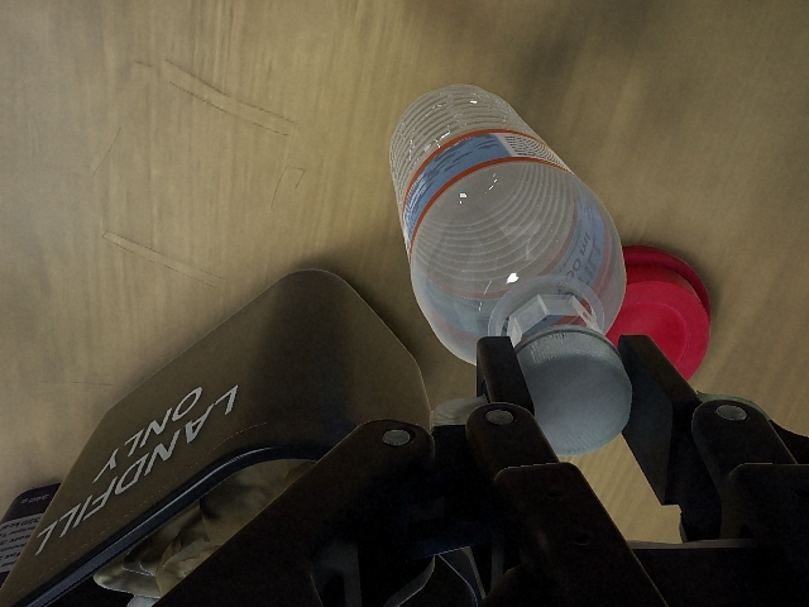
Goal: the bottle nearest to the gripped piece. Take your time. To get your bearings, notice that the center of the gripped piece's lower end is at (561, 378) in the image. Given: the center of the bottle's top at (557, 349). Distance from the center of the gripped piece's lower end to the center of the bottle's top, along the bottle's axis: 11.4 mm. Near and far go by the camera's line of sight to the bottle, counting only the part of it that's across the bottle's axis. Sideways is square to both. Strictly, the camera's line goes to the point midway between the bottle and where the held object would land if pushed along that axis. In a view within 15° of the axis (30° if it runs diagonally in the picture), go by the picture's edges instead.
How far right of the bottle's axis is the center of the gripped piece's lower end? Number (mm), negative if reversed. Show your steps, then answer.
Leading end at (561, 378), bottle at (557, 349)
Gap along the axis ≈ 11.4 mm
Pushed straight on, it lands at (549, 353)
Its miss has a component of 9.3 px left
Scale that way ≈ 4.07 px/mm
Offset = 9.3 / 4.07 = 2.3 mm
Answer: -2.3
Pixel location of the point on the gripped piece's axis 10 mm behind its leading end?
(569, 402)
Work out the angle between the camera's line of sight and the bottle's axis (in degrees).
35°
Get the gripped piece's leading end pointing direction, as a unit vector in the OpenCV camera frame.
[0.01, -0.43, 0.90]
